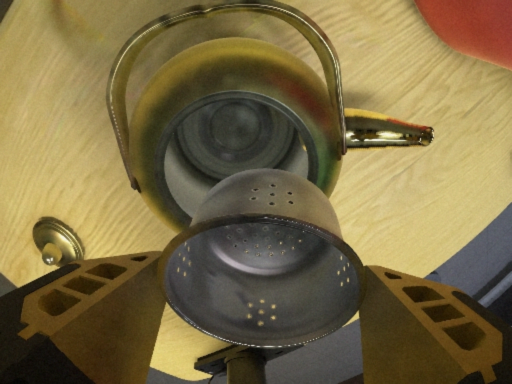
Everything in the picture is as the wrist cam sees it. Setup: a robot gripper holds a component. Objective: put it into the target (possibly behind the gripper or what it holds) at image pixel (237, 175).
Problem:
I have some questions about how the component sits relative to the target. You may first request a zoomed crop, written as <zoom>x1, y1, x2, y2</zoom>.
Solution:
<zoom>110, 80, 410, 380</zoom>
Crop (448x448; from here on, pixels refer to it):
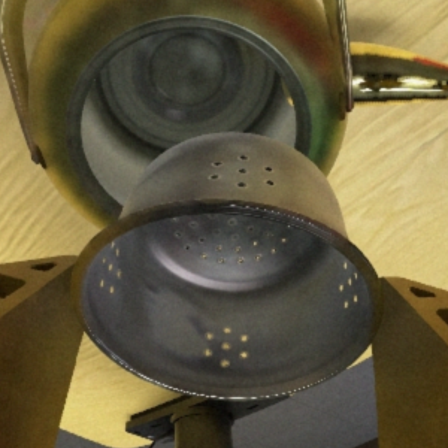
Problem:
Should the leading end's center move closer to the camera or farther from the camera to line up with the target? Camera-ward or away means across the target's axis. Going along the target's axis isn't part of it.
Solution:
closer
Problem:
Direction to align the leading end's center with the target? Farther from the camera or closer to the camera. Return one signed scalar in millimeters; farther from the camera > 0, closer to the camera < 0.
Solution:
-22.2
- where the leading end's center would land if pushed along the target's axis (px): [229, 196]
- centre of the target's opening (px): [190, 142]
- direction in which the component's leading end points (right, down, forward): [0.08, -0.49, 0.87]
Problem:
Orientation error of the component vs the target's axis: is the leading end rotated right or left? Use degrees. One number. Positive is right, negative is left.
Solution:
9
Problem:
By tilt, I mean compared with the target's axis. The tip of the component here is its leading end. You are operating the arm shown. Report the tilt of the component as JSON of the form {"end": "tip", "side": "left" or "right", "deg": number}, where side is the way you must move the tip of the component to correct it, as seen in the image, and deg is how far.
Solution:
{"end": "tip", "side": "left", "deg": 9}
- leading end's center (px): [233, 221]
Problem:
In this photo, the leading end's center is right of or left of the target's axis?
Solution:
right
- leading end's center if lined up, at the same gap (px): [191, 164]
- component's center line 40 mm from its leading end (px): [226, 323]
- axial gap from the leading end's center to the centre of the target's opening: 14.1 mm
